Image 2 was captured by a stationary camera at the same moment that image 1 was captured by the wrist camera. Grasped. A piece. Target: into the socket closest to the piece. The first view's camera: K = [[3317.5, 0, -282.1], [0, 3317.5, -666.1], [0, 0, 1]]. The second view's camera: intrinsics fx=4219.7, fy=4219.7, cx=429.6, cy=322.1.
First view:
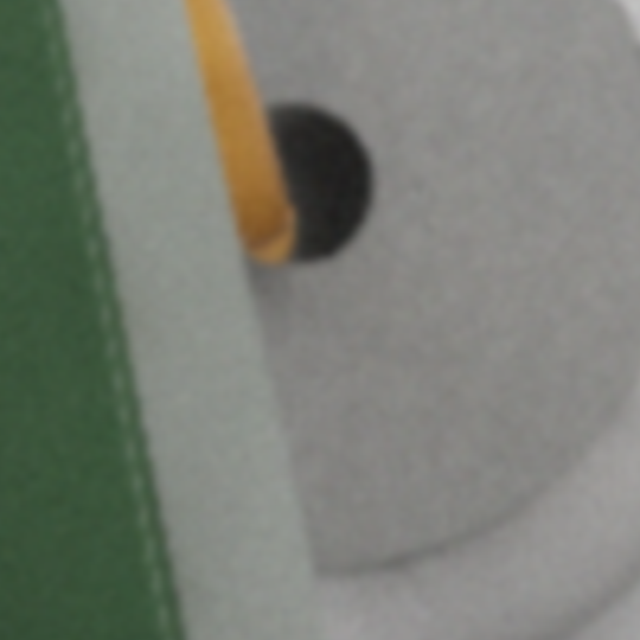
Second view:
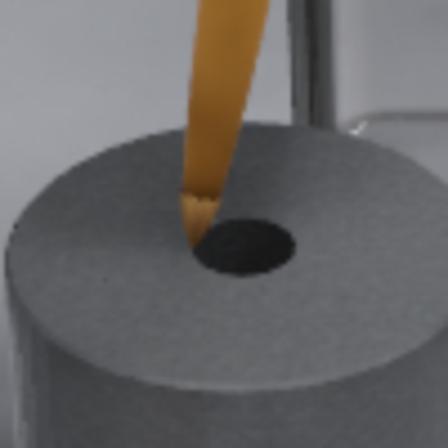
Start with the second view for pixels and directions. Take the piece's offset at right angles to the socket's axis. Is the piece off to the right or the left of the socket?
It's off to the left.
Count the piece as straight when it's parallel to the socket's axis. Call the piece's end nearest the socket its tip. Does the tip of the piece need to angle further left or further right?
Further right
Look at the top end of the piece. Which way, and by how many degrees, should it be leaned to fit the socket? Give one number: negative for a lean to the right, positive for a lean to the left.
+10°
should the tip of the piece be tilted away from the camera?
yes
